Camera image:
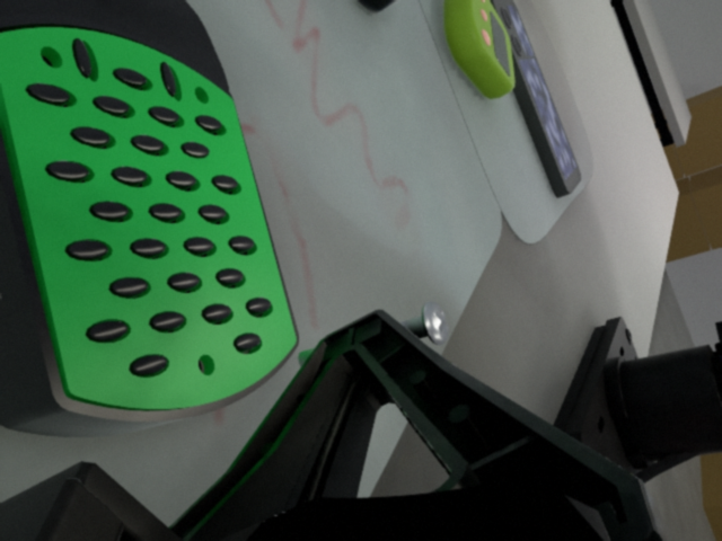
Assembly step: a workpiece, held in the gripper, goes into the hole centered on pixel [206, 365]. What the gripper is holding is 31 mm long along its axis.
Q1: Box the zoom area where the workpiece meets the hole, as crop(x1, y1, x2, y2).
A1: crop(170, 210, 470, 510)
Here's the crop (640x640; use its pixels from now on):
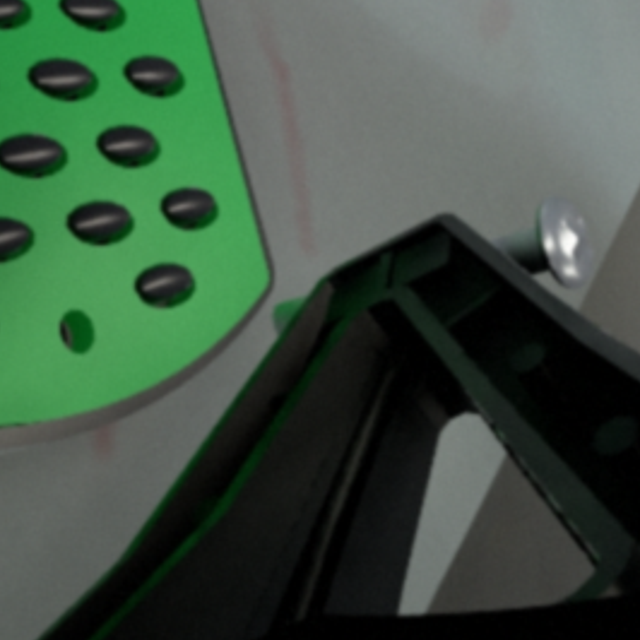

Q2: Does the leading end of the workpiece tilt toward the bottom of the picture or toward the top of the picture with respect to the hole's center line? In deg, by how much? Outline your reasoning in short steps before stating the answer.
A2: Leading end at [285, 322]
30 mm back along its center line: [569, 240]
If it were straight, that would be at [566, 243]
The difference has a component of 1.8 px toward the top of the picture
At about 12.28 px/mm, that's 1.8 / 12.28 = 0.1 mm
Its back end leans asin(0.1 / 30) = 0° that way
So: 0°

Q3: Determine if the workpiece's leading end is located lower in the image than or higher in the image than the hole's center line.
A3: Lower

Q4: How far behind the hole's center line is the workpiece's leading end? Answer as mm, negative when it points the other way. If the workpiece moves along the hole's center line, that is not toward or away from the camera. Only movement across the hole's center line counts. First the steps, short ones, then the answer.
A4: Leading end at [285, 322], hole at [77, 331]
Gap along the axis ≈ 18.5 mm
Pushed straight in, it lands at [144, 362]
Its miss has a component of 56.5 px away from the viewer
Scale that way ≈ 7.48 px/mm
Offset = 56.5 / 7.48 = 7.6 mm
So: +7.6

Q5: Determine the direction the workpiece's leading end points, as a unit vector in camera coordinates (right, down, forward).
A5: [-0.82, 0.29, 0.49]

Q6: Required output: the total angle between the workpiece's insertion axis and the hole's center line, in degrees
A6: 2°

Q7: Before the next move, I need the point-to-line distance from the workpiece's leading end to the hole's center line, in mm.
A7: 8.9 mm
